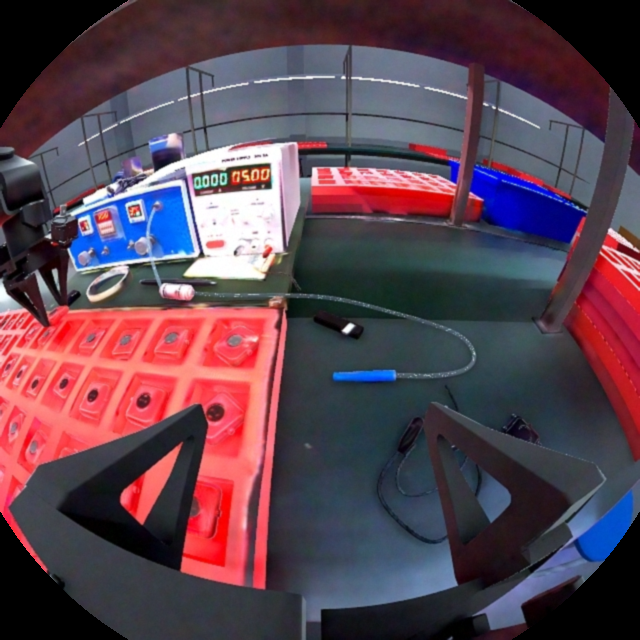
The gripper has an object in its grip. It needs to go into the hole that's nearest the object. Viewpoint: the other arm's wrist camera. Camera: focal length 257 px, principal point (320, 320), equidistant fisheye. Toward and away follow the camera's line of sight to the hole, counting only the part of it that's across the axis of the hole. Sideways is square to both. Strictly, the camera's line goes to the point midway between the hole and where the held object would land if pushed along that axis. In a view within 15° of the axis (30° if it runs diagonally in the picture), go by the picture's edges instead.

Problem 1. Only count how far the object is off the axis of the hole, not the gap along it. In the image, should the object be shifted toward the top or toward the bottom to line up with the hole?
Toward the bottom
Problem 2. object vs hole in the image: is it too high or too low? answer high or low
high
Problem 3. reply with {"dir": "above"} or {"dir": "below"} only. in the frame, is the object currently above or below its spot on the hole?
{"dir": "above"}
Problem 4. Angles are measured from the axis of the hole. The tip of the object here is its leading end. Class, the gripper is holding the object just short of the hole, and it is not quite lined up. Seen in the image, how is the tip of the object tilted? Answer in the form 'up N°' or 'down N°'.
down 7.6°
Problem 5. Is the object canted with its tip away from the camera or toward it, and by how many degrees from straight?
Tip toward the camera, 4.3°
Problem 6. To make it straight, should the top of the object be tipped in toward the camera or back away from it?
It should be tipped 4.3 degrees in toward the camera.
